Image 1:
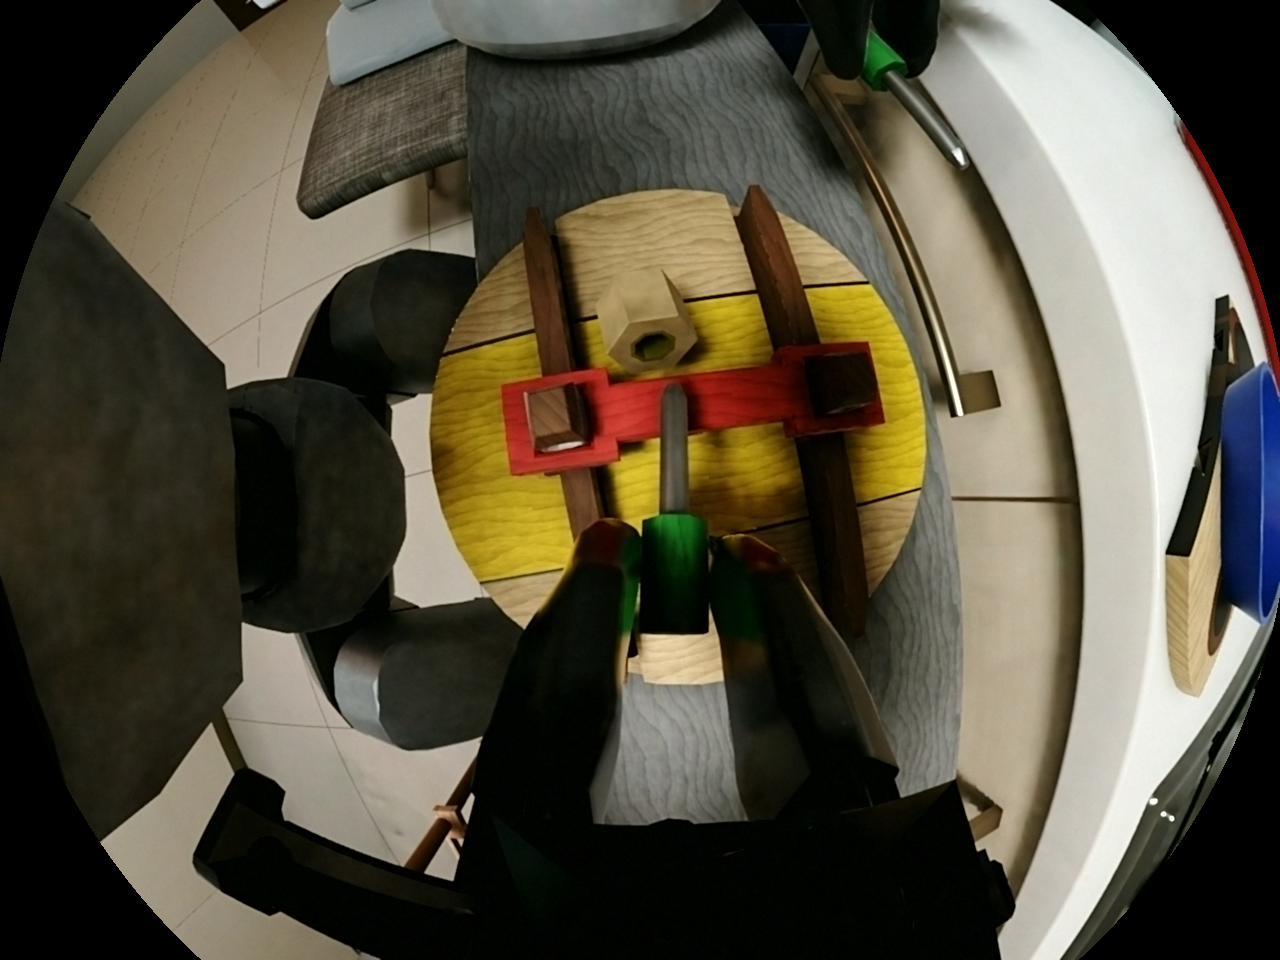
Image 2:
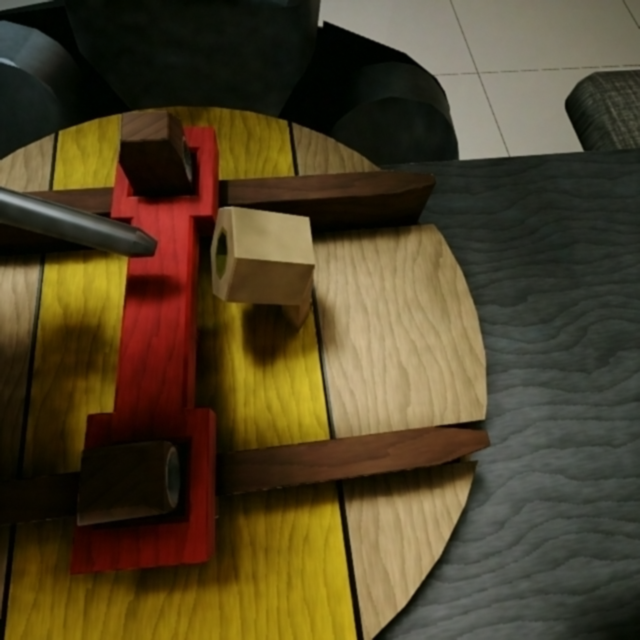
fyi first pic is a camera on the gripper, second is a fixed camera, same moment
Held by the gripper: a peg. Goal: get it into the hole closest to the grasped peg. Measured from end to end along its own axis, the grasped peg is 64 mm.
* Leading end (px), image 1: [673, 385]
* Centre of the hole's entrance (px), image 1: [653, 346]
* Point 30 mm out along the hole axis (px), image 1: [678, 433]
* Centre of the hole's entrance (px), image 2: [221, 253]
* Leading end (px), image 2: [156, 248]
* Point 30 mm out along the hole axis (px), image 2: [93, 241]
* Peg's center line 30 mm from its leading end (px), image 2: [13, 207]
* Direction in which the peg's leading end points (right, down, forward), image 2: [0.90, 0.24, 0.36]
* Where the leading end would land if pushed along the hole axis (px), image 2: [224, 255]
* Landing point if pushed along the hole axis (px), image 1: [659, 340]

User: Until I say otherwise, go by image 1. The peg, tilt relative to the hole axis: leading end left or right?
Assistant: Right

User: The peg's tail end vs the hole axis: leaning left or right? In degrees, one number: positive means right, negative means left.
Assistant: -13

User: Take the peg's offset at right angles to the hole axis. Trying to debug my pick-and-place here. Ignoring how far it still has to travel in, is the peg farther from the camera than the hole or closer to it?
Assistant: Closer

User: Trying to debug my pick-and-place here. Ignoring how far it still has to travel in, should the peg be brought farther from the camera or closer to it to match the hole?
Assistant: Farther

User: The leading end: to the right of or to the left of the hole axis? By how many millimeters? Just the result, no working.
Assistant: Right, 2.2 mm

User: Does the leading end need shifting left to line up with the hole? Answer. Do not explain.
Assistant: Yes
